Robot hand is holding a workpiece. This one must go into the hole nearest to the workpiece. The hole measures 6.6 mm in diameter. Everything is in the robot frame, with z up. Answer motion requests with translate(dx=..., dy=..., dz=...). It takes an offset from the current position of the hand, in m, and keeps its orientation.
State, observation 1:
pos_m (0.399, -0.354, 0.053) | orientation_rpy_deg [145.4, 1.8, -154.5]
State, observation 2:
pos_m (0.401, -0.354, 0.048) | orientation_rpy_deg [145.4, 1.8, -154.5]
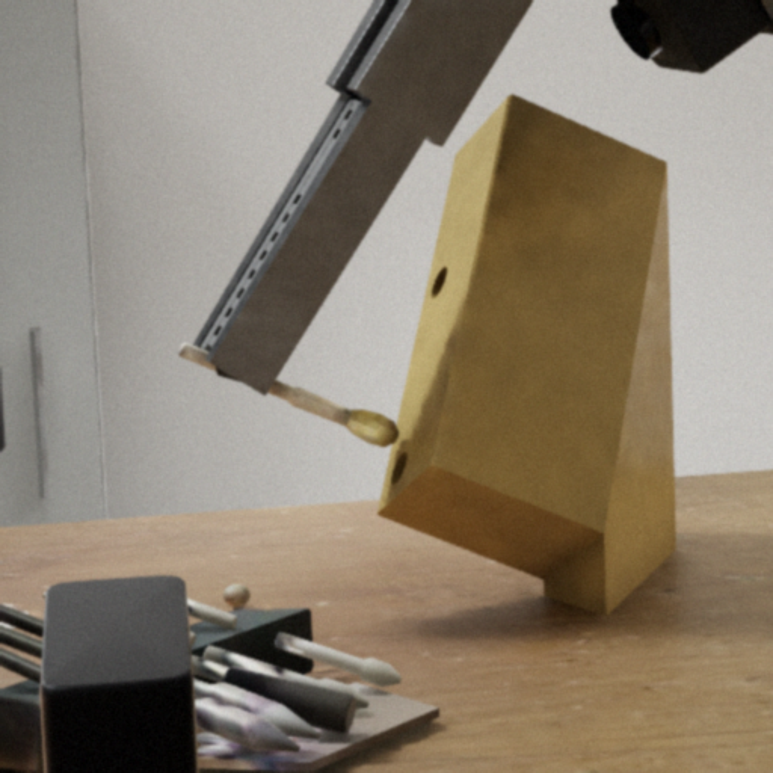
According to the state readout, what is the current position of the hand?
(0.401, -0.354, 0.048)
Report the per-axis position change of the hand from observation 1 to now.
(0.002, 0.000, -0.005)
